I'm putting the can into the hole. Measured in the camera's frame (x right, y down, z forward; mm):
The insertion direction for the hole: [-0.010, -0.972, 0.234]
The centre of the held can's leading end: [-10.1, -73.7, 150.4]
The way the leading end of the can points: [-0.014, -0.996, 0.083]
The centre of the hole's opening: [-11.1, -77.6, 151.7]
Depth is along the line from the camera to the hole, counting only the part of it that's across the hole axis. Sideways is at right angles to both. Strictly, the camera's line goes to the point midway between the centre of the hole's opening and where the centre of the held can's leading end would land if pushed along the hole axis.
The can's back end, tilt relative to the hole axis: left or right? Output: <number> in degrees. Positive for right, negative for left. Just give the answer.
0.9
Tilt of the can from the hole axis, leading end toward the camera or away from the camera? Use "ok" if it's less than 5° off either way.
Toward
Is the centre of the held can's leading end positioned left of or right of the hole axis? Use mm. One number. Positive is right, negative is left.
1.0
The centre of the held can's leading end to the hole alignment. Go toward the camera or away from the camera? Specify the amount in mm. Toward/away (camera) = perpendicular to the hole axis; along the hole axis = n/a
Away, 0.5 mm
